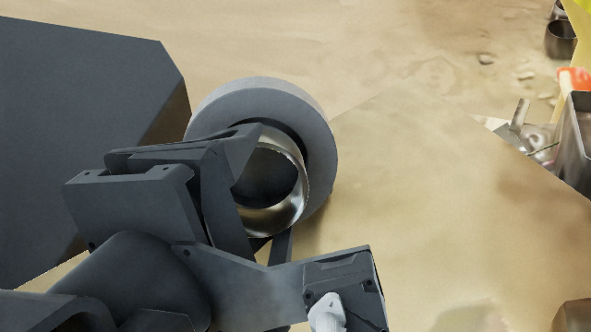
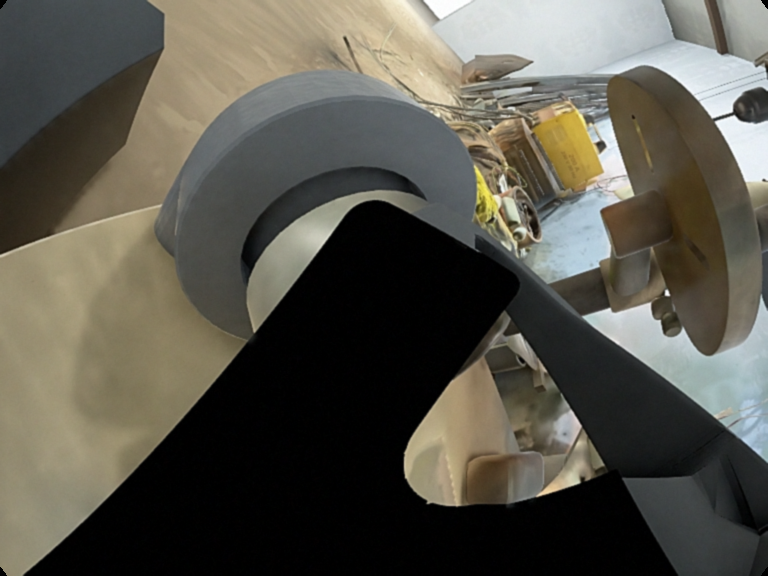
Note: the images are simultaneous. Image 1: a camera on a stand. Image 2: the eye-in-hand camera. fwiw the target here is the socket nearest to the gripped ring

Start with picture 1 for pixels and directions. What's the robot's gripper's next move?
Shift the gripped ring 2.3 mm right and 1.1 mm to the far side. Then slide it straight in.

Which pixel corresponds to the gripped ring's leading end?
(255, 170)

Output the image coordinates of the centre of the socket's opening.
(259, 164)

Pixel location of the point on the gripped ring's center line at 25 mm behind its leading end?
(255, 188)

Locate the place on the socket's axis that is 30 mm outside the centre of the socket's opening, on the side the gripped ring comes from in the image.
(259, 185)

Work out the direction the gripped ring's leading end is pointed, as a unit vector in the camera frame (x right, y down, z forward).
[-0.07, -0.37, 0.93]

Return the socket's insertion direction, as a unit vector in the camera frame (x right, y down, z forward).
[-0.05, -0.39, 0.92]

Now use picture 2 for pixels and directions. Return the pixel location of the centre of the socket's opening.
(342, 255)

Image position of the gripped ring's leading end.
(353, 281)

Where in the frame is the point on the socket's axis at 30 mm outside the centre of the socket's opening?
(384, 343)

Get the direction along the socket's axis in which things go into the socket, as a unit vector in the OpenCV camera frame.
[-0.40, -0.74, 0.54]

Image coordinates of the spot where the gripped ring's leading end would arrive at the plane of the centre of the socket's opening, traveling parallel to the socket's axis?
(339, 250)

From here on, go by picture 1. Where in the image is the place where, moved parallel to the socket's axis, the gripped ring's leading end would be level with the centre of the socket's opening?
(255, 162)

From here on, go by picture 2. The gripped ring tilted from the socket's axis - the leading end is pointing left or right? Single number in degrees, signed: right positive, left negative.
-2

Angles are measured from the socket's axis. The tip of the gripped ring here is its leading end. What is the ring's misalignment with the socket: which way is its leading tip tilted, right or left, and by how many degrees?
Left, 2 degrees

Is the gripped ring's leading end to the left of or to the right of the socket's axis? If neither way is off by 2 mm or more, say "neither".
neither

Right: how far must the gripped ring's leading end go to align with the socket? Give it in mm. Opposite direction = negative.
0.1
